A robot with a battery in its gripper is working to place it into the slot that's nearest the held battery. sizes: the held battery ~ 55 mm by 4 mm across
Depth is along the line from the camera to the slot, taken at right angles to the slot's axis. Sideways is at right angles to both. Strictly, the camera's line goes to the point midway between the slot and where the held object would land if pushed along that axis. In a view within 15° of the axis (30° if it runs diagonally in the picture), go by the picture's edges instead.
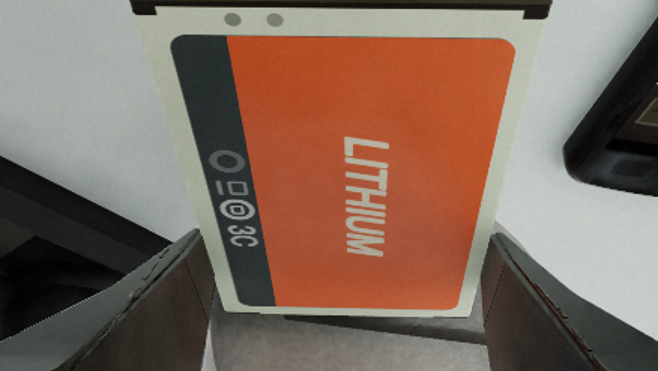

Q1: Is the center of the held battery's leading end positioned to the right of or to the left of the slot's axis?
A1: Left

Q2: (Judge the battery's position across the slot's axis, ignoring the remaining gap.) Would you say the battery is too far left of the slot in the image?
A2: Yes

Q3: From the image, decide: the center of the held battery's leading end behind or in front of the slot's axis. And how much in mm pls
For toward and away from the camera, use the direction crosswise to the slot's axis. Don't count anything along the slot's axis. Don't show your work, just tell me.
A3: In front, 7.1 mm

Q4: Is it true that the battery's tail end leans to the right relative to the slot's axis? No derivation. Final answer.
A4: No

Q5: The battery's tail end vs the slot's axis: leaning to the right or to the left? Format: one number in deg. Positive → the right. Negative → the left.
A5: -12
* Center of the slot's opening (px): [399, 325]
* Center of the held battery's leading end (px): [346, 307]
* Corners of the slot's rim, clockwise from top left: [284, 301], [509, 330], [511, 348], [282, 319]
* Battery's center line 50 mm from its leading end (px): [343, 169]
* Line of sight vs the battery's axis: 28 deg
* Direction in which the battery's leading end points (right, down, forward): [0.01, 0.57, 0.82]
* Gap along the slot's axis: 7.3 mm
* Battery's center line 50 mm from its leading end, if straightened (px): [409, 179]
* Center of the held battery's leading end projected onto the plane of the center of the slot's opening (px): [339, 321]
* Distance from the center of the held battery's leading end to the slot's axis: 14.5 mm
